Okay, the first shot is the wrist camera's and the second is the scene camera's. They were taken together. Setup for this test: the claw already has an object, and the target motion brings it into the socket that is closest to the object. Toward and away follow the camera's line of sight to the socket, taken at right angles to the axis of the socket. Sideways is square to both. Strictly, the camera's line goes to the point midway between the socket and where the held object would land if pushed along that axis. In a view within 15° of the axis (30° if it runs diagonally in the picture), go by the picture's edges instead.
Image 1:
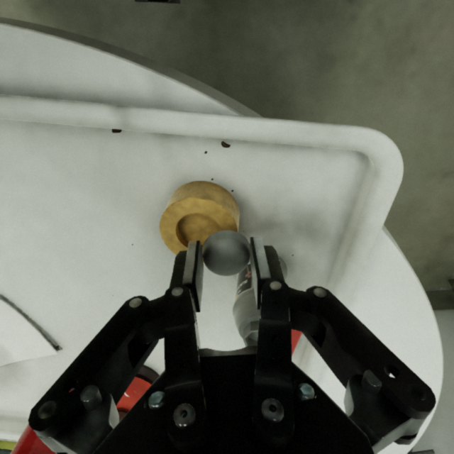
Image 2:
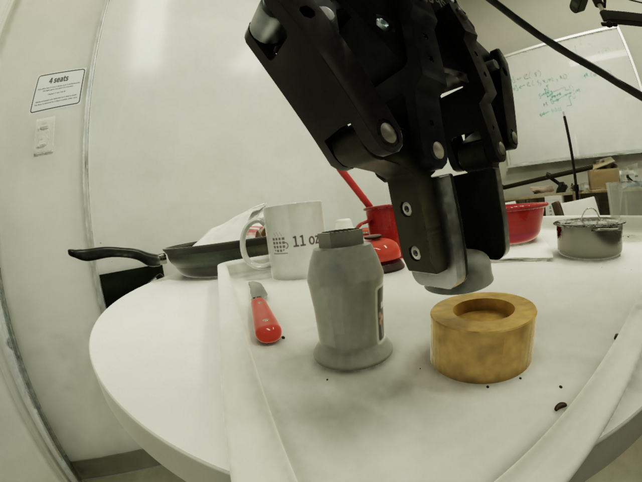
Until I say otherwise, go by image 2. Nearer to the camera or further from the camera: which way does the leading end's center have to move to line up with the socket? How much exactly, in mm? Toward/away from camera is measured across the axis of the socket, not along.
further, 16.6 mm
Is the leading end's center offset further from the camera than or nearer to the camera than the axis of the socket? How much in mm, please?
nearer, 16.6 mm
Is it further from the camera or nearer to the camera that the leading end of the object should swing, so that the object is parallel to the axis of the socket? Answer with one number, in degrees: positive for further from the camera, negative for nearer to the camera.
-5.0
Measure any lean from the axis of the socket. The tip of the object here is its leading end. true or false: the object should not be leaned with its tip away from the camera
true
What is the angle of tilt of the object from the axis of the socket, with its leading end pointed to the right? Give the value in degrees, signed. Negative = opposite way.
3.1
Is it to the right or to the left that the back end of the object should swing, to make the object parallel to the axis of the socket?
right
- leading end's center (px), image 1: (226, 250)
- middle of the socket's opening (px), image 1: (198, 232)
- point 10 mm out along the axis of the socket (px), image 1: (196, 241)
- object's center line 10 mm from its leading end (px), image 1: (226, 260)
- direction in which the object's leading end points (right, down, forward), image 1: [-0.03, -0.55, 0.84]
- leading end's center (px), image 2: (458, 280)
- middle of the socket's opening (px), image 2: (483, 308)
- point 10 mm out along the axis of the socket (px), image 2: (484, 288)
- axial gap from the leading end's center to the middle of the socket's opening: 18.7 mm
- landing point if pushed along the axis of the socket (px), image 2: (459, 322)
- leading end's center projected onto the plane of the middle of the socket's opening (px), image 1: (228, 233)
